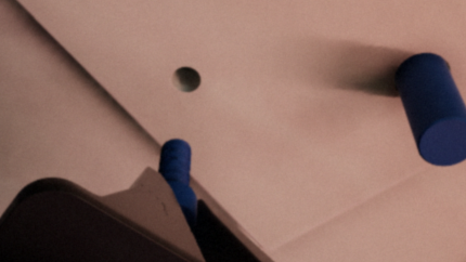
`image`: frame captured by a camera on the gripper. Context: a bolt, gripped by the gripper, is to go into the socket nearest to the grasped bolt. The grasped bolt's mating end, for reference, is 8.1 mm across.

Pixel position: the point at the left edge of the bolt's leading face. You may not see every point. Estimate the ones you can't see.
(160, 149)
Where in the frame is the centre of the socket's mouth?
(186, 79)
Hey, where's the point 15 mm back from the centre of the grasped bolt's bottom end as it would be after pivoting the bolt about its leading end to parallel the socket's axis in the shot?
(171, 185)
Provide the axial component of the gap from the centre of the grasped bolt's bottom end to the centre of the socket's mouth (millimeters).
42 mm
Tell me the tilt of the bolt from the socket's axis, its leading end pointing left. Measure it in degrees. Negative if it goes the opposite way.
1
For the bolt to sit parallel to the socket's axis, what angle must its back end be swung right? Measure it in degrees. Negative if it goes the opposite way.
-1
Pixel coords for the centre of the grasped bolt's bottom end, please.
(176, 150)
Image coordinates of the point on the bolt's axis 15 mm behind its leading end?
(172, 186)
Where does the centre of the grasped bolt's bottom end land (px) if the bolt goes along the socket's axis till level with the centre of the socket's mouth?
(186, 72)
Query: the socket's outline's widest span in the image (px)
29 px
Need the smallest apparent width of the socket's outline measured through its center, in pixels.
25 px
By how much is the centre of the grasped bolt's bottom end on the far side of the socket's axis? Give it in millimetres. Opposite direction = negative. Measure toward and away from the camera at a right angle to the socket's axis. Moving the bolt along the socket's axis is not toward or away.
-3
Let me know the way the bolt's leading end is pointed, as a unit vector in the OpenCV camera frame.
[0.04, -0.58, 0.81]
